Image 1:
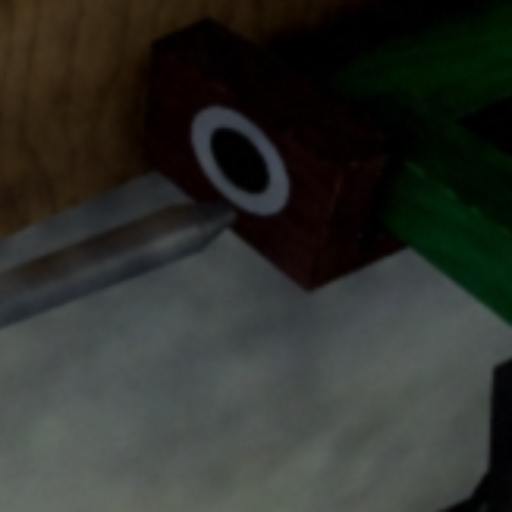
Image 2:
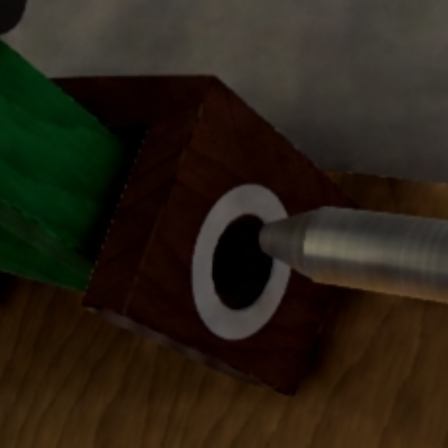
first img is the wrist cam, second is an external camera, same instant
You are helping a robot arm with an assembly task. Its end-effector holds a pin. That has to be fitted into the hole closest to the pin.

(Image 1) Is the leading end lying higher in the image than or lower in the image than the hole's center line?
Lower
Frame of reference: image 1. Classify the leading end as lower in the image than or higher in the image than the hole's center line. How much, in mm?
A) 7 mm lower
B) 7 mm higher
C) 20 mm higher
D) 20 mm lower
A
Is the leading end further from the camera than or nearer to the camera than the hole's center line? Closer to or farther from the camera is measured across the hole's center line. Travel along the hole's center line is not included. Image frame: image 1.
Nearer
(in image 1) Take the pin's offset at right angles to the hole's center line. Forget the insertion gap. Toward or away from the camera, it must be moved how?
Away from the camera
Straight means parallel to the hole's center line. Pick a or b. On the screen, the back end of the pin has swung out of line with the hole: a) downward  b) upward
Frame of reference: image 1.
b
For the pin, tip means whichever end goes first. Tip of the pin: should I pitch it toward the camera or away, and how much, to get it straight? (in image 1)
Away, 6.1°
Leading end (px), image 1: [231, 210]
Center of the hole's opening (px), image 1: [238, 160]
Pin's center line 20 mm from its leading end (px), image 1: [117, 254]
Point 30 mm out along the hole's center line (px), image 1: [84, 228]
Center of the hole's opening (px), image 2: [244, 262]
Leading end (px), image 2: [265, 237]
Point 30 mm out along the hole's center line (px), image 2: [447, 302]
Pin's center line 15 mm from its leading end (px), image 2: [378, 251]
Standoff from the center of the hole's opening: 8 mm
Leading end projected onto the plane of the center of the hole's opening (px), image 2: [216, 229]
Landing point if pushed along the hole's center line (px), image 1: [272, 192]
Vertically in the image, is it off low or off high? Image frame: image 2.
High
